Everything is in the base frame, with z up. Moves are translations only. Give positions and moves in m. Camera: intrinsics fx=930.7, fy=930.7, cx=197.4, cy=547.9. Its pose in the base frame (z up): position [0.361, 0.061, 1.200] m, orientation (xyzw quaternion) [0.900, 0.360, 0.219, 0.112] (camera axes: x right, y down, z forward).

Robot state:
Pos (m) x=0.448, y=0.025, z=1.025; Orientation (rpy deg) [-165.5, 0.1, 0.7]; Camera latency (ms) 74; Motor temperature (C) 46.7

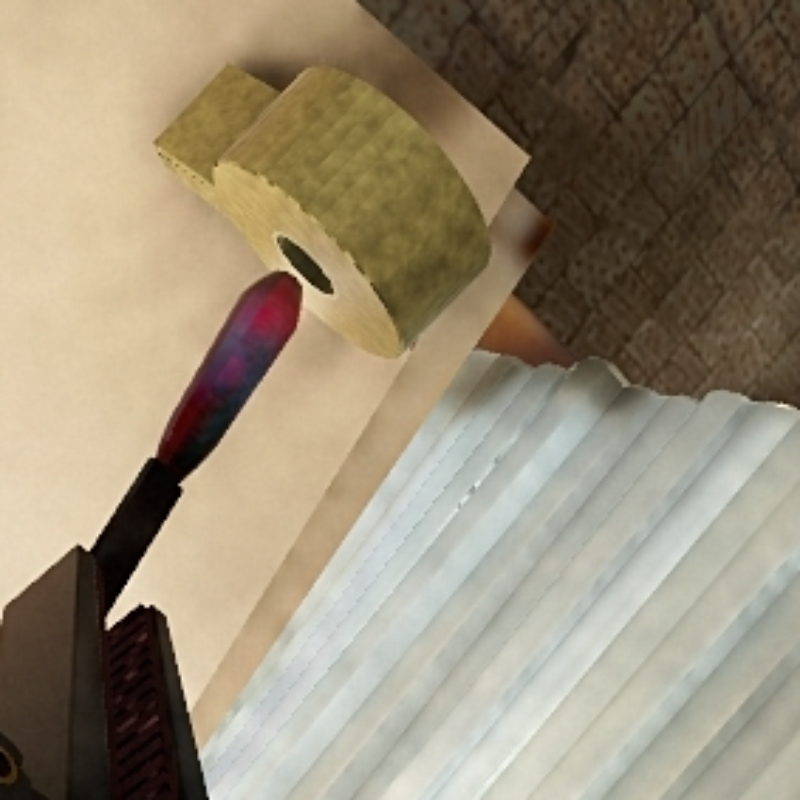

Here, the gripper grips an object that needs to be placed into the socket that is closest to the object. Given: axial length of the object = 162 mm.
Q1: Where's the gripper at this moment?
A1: x=0.448, y=0.025, z=1.025

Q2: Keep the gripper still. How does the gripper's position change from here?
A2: x=0.000, y=0.000, z=0.000
